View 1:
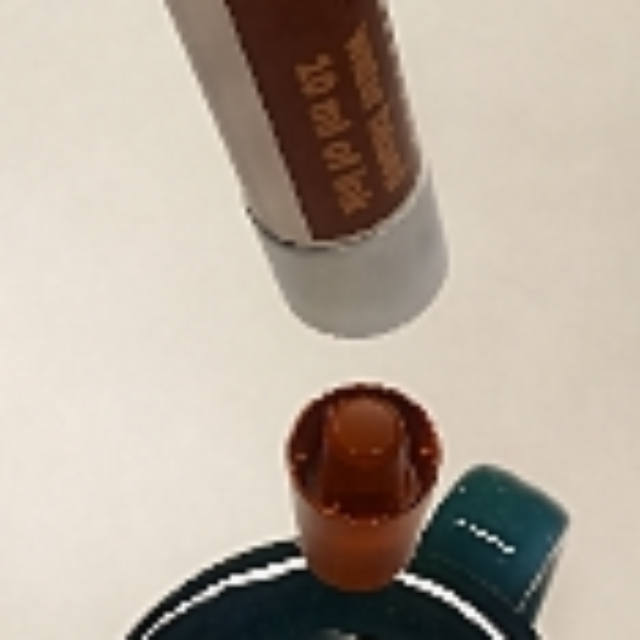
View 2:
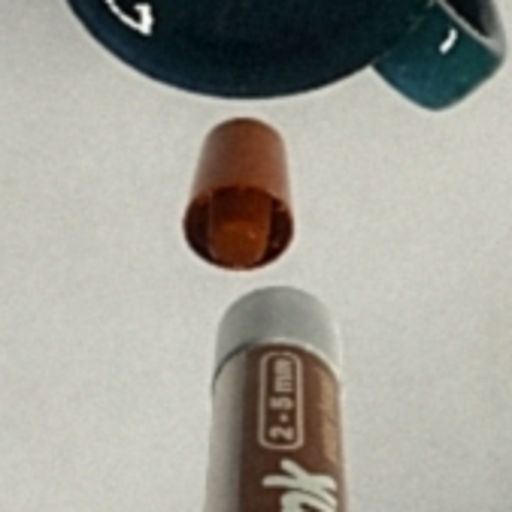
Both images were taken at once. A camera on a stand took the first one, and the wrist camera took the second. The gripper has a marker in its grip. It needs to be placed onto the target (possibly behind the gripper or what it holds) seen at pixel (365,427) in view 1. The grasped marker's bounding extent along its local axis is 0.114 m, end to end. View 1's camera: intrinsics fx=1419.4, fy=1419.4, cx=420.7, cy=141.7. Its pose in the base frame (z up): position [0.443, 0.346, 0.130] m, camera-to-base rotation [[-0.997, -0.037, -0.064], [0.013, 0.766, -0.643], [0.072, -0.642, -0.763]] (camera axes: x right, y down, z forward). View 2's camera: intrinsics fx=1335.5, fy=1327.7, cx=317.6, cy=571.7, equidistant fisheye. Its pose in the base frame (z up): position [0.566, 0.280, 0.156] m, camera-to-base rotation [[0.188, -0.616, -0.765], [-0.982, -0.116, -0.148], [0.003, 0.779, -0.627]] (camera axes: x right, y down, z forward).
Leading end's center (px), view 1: (364, 265)
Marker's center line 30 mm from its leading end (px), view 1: (302, 76)
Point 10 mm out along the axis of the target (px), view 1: (369, 381)
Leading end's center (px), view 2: (277, 339)
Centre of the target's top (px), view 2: (237, 248)
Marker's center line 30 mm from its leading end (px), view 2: (276, 452)
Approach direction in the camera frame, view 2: [0.00, -0.78, 0.63]
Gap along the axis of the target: 22.0 mm
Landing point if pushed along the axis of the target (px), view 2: (280, 248)
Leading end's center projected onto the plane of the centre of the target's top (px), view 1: (356, 375)
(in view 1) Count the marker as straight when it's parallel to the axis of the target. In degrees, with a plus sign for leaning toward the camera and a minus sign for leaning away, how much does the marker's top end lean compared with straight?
+2.1°
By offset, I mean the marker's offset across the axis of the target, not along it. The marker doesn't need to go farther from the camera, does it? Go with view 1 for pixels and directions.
No, it doesn't.
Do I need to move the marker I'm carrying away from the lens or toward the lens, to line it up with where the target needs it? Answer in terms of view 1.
I need to move it toward the lens.
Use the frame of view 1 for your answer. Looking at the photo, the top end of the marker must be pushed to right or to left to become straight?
right
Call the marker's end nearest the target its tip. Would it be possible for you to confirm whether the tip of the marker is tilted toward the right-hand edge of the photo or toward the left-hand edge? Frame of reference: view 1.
It is tilted toward the right-hand edge.
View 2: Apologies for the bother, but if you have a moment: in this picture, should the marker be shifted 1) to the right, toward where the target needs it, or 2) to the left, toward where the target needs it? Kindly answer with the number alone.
2
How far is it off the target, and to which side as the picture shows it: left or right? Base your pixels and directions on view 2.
6.8 mm to the right
